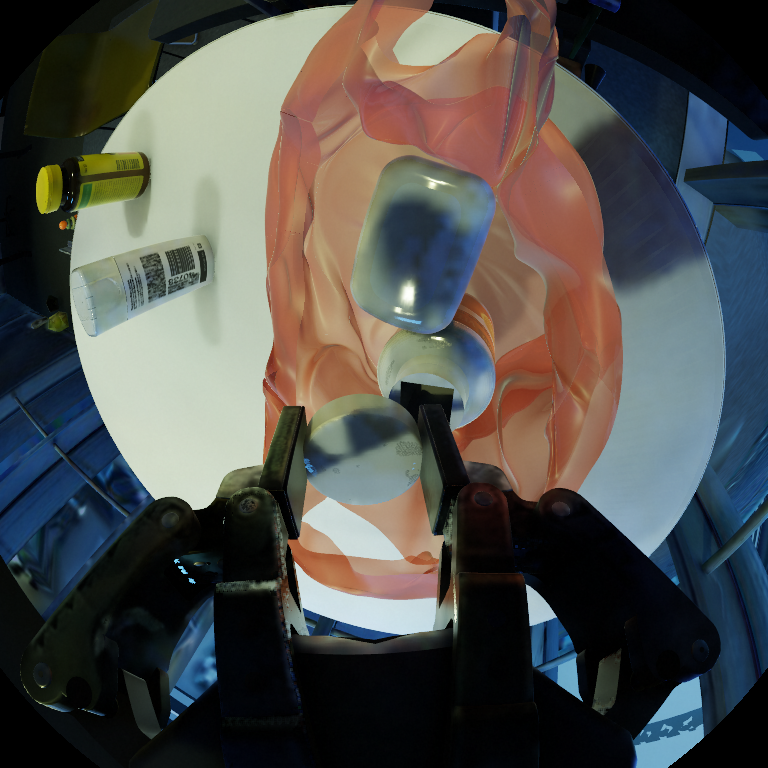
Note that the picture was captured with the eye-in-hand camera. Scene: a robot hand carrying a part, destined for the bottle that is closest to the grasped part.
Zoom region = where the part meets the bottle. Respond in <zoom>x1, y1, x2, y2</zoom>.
<zoom>260, 310, 540, 590</zoom>
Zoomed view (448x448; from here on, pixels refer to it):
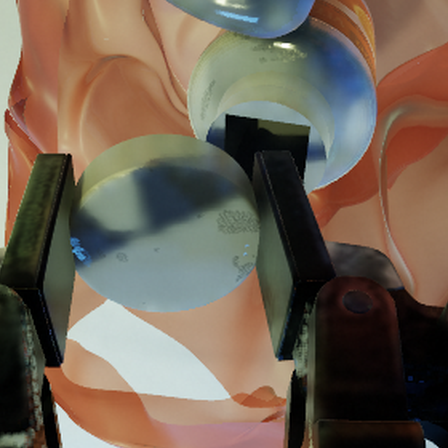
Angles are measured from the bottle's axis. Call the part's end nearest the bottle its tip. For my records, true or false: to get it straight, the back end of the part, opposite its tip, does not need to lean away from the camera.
False
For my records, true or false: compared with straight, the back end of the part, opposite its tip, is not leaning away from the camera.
True
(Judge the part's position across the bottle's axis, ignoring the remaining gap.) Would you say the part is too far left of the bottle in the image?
Yes
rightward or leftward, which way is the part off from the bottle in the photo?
leftward
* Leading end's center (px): [163, 213]
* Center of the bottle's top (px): [264, 156]
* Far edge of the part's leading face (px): [143, 276]
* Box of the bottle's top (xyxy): [204, 100, 326, 205]
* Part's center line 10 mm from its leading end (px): [164, 244]
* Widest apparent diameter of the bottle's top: 124 px
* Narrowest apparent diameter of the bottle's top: 101 px
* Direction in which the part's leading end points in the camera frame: [-0.08, -0.47, 0.88]
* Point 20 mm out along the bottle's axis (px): [247, 205]
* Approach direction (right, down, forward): [0.29, -0.48, 0.83]
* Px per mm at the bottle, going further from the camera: 3.3
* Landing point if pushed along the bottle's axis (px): [201, 144]
